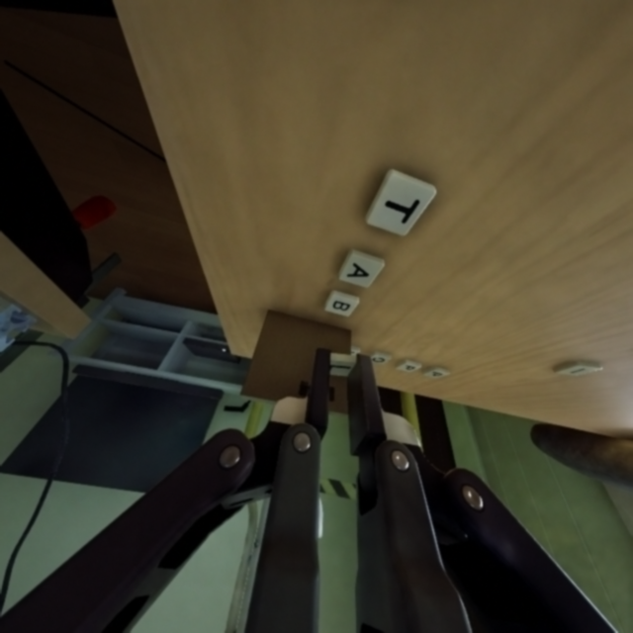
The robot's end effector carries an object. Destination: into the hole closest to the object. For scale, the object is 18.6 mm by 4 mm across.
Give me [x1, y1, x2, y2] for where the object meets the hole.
[260, 320, 360, 420]
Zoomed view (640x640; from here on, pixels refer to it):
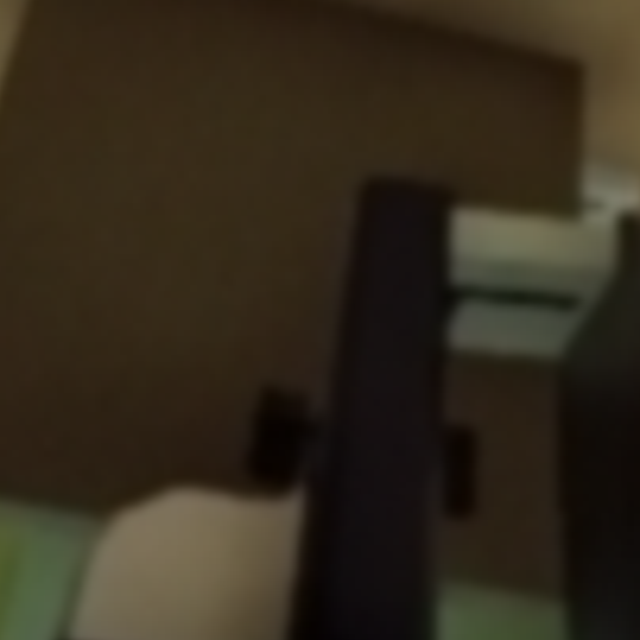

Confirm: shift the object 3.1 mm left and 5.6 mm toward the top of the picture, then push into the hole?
Not yet. That move goes the wrong way. Swing the object's tail end 7° right and 6° toward the bottom of the picture, pivoting on its leading end. Roll it 4° clockwise, as seen from its tail end. Shift the object 3.1 mm left and 5.6 mm toward the bottom of the picture. Then guide it straight in.

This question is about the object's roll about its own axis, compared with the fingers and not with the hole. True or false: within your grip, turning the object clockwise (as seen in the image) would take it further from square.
False

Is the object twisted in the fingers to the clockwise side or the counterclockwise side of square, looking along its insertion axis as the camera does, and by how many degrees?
the counterclockwise side, 5 degrees
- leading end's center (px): (478, 330)
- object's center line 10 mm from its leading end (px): (503, 283)
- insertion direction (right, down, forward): [-0.26, 0.51, 0.82]
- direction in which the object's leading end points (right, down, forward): [-0.13, 0.61, 0.78]
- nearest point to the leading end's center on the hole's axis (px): (446, 394)
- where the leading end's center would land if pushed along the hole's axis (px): (393, 398)
